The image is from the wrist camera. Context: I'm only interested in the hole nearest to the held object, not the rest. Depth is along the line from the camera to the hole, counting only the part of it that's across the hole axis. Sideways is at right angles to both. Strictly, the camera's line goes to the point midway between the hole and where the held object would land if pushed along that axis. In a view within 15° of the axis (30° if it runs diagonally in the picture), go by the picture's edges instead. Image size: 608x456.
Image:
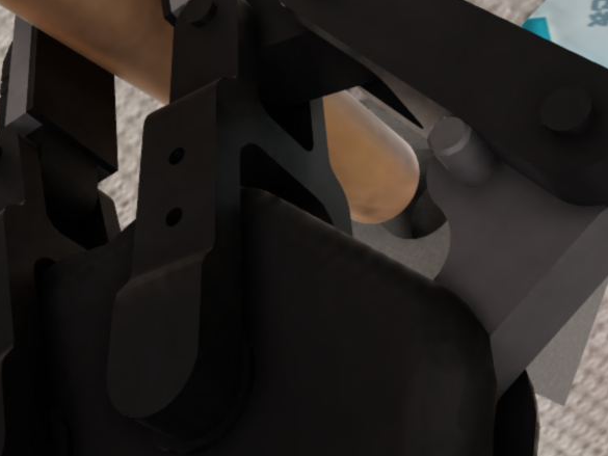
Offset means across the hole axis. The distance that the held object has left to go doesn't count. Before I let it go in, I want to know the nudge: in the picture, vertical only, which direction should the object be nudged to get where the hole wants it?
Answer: Up

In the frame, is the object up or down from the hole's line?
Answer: It's down from the line in the frame.

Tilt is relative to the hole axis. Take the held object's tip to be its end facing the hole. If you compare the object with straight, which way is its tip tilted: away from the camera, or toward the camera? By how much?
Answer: Away from the camera, 10 degrees

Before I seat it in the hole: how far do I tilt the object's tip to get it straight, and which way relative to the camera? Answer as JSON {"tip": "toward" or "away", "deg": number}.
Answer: {"tip": "toward", "deg": 10}

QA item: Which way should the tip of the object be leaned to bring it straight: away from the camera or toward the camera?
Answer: The tip should be leaned 10° toward the camera.

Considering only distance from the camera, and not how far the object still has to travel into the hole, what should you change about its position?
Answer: Move it farther from the camera
